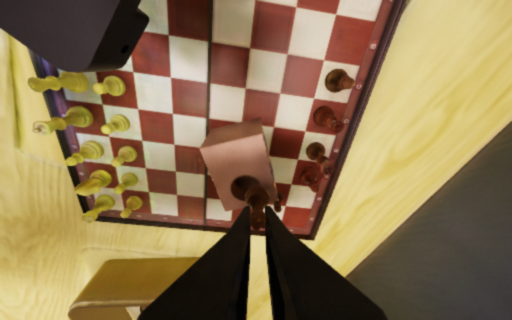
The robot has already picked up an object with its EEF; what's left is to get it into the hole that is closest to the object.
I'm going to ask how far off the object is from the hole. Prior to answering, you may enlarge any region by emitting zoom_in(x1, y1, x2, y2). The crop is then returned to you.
zoom_in(200, 140, 300, 240)
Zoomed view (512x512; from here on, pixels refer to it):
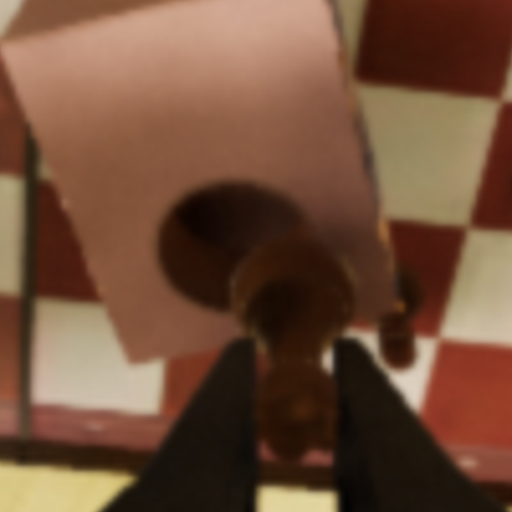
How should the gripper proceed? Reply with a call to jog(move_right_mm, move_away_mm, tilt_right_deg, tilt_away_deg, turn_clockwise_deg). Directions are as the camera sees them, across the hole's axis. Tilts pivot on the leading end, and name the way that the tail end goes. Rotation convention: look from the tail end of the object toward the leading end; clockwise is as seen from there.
jog(-7.6, 0.4, 0, 1, 0)
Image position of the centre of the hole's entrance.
(235, 250)
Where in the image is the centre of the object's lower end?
(293, 286)
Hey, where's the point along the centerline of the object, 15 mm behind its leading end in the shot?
(295, 367)
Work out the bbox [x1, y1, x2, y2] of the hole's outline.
[157, 183, 312, 312]
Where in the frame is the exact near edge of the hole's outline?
(235, 183)
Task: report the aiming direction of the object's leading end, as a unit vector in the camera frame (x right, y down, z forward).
[-0.01, -0.43, 0.90]
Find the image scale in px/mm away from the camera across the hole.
6.2
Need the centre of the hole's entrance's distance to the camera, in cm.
13.4 cm
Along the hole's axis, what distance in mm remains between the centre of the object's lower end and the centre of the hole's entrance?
8 mm
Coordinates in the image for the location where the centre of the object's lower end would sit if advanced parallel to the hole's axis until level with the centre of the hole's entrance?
(292, 248)
